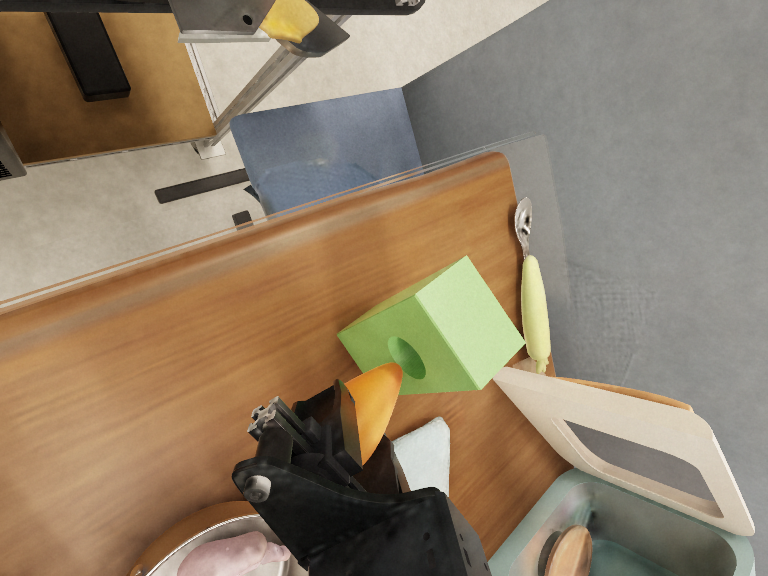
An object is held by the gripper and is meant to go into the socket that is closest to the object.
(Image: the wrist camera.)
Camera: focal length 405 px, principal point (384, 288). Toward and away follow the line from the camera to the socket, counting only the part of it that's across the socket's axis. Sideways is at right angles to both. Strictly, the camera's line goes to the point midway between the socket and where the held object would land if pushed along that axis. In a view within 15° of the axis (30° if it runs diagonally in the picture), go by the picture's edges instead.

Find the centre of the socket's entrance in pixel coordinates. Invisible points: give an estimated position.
(406, 358)
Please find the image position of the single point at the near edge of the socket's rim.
(415, 350)
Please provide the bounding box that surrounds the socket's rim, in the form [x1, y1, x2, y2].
[387, 336, 425, 379]
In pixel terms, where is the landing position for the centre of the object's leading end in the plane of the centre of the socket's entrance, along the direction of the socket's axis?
(404, 360)
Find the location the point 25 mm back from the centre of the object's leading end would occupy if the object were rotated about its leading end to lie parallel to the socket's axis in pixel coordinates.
(360, 398)
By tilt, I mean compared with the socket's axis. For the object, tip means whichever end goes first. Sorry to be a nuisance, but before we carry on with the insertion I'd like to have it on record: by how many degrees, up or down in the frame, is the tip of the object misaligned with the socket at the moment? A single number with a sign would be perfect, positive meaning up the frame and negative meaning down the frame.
+7.7°
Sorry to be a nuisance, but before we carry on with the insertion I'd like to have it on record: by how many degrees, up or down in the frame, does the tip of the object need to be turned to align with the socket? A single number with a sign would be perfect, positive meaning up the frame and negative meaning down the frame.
-7.7°
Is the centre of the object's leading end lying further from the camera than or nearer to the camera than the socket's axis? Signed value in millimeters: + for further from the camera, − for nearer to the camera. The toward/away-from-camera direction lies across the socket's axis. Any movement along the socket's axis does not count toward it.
3.0
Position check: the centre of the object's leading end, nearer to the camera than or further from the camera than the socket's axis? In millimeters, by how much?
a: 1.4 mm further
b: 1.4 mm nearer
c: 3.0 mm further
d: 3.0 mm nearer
c
